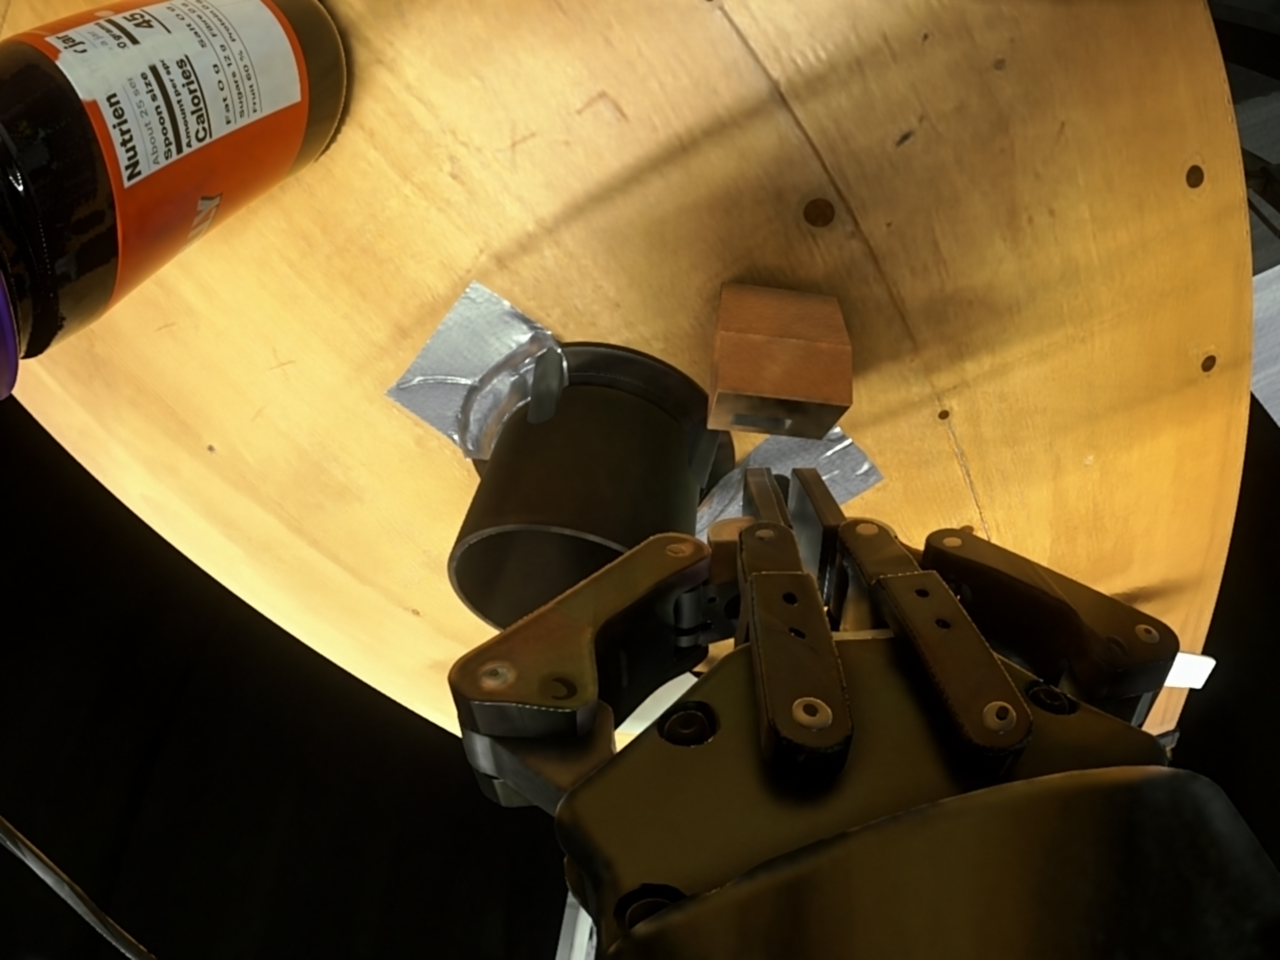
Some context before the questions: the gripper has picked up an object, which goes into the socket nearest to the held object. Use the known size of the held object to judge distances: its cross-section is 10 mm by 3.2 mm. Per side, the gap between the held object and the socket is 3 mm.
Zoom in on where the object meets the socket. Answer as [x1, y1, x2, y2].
[680, 380, 850, 550]
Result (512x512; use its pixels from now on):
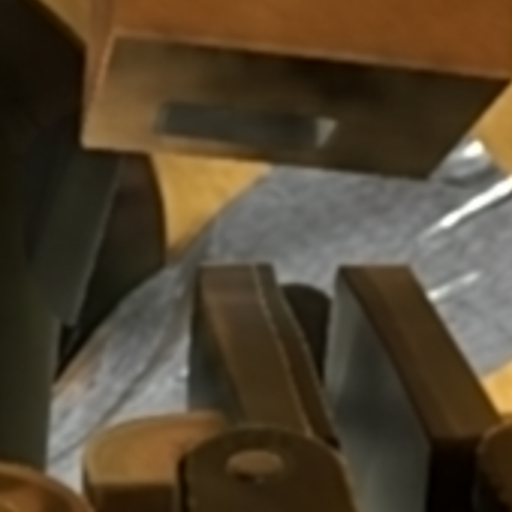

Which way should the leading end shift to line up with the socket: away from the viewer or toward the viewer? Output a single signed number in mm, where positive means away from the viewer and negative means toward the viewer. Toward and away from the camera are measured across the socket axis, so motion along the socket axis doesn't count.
-5.7

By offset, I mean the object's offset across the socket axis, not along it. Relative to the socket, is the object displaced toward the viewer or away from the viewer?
Away from the viewer

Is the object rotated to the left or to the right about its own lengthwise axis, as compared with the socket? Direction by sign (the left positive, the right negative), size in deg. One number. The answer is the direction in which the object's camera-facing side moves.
12

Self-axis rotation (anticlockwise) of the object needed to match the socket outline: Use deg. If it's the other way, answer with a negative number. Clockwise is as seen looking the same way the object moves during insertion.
-12

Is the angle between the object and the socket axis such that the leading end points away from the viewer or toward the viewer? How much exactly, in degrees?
away, 1 deg

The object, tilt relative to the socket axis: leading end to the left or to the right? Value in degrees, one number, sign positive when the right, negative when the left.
-5

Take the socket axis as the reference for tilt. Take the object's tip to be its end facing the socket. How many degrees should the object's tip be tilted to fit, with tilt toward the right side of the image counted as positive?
5°

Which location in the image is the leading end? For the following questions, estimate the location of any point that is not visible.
(288, 286)

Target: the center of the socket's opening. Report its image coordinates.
(247, 127)

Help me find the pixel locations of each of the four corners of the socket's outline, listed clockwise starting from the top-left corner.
(171, 102), (338, 120), (318, 150), (159, 134)

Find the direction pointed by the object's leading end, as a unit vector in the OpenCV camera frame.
[0.01, -0.96, 0.27]

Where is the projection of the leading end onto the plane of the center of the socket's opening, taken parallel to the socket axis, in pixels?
(293, 148)

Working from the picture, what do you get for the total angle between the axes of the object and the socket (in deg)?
5 deg
